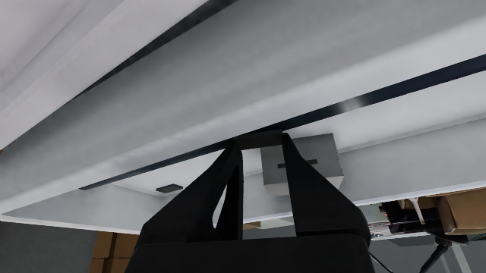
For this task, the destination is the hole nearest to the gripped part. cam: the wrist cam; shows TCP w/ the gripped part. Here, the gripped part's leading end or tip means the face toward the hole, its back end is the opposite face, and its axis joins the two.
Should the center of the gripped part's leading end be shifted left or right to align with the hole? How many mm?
right, 20.5 mm
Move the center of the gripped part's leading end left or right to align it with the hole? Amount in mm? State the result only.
right, 20.5 mm
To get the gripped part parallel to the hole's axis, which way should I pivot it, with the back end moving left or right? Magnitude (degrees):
right, 1°
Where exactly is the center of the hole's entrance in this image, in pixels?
x=296, y=163
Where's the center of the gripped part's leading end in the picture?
x=261, y=145
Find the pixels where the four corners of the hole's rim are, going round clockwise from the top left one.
x=277, y=164, x=316, y=159, x=317, y=163, x=277, y=168
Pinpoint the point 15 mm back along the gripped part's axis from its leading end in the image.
x=257, y=134
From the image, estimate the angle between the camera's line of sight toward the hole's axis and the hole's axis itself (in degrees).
21°
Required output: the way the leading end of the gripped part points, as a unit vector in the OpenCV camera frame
[0.23, 0.46, 0.86]
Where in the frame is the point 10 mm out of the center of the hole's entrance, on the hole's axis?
x=296, y=158
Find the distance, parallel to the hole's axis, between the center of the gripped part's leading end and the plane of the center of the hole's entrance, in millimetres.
38.7 mm
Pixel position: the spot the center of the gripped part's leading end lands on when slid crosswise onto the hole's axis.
x=295, y=140
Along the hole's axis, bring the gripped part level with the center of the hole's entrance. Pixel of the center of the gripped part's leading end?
x=269, y=167
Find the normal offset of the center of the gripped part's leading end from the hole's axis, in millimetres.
20.5 mm
